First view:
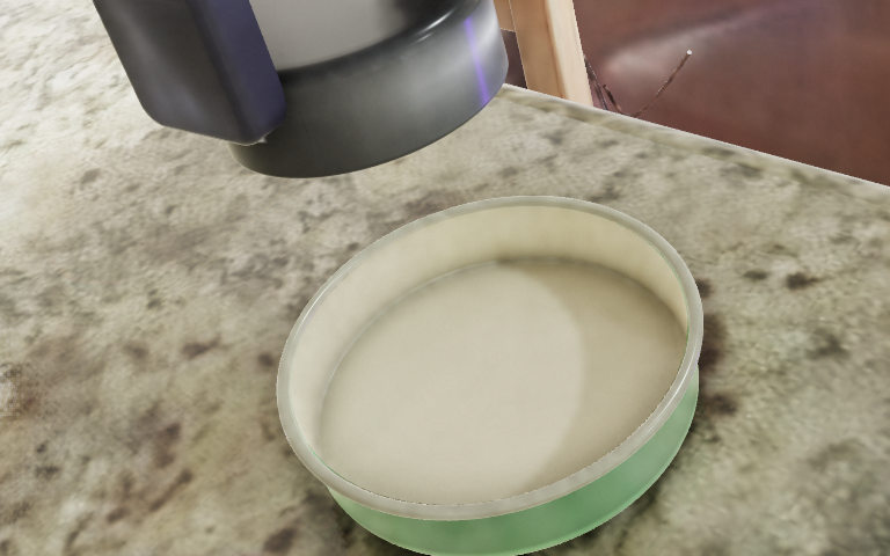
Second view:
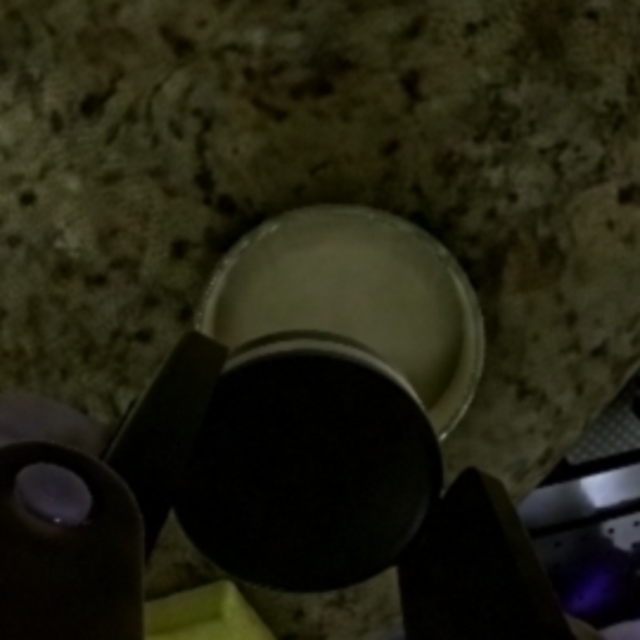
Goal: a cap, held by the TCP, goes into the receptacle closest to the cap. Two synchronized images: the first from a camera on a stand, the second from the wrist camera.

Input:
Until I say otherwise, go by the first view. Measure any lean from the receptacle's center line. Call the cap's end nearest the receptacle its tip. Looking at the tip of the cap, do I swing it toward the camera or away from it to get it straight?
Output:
Away

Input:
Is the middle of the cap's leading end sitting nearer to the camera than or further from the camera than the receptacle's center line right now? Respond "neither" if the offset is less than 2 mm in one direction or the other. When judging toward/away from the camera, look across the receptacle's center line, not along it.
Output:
nearer

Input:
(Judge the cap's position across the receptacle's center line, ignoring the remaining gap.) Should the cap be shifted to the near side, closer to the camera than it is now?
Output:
No
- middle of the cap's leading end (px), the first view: [367, 100]
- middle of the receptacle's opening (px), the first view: [480, 332]
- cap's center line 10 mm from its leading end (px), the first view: [344, 34]
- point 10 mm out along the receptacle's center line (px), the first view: [466, 290]
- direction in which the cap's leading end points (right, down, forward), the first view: [0.26, 0.78, 0.56]
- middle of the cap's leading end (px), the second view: [303, 448]
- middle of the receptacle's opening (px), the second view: [337, 355]
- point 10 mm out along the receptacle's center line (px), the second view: [337, 370]
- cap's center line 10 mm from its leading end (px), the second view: [305, 480]
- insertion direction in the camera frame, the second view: [-0.02, -0.35, 0.94]
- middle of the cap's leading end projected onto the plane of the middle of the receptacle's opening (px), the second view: [317, 342]
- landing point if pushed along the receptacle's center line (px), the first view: [458, 355]

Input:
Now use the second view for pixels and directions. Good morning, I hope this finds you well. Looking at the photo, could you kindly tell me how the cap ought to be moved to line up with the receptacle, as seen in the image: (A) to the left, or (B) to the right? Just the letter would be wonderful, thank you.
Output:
B

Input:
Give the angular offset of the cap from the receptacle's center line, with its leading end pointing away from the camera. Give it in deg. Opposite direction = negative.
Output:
+2
